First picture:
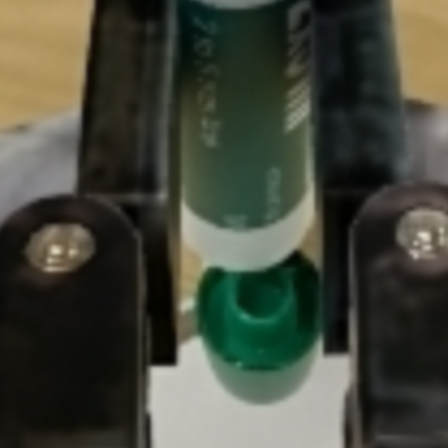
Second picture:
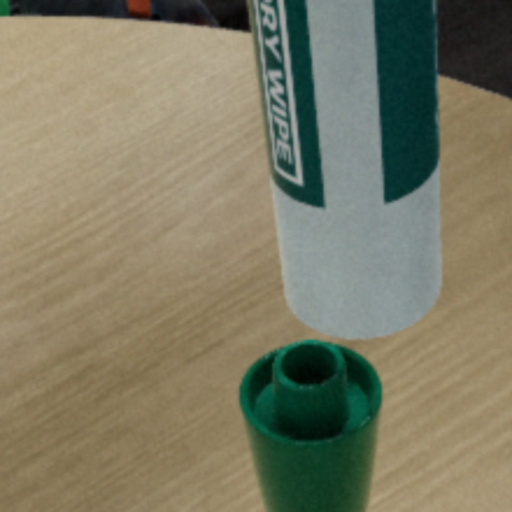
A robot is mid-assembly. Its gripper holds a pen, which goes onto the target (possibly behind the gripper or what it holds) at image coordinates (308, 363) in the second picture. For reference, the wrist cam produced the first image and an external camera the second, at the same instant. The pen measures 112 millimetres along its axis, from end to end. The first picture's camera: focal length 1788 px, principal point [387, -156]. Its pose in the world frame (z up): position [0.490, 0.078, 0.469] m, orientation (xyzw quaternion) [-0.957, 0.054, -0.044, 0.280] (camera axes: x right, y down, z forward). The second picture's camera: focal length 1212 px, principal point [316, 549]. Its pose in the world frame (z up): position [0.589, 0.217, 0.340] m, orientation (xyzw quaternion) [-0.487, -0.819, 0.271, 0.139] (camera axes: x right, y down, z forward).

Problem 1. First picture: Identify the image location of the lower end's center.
[244, 205]
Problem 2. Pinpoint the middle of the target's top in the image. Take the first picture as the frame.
[261, 291]
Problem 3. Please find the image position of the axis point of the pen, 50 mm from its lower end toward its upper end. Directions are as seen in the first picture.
[240, 61]
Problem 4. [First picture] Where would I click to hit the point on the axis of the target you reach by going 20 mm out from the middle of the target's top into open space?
[260, 239]
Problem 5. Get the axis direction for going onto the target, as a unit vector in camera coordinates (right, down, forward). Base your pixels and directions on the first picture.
[-0.05, 0.54, 0.84]
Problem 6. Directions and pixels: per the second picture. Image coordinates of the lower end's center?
[362, 287]
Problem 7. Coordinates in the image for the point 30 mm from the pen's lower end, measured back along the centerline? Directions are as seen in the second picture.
[345, 48]
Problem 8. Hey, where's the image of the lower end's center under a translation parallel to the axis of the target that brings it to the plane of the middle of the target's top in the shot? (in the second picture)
[363, 374]
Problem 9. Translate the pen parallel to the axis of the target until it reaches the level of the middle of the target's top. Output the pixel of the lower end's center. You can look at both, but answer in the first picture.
[245, 244]
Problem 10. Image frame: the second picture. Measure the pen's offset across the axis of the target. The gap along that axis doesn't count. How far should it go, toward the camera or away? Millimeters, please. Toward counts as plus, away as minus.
-2.2 mm
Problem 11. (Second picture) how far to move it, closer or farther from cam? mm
farther, 2.2 mm
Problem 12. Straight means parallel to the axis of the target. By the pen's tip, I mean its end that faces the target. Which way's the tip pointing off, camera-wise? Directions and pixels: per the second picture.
Toward the camera.
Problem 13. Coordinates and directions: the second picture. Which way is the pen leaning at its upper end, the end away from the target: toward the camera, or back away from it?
Back away from it
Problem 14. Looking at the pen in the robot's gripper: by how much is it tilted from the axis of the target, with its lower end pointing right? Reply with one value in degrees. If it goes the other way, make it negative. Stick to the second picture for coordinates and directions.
3
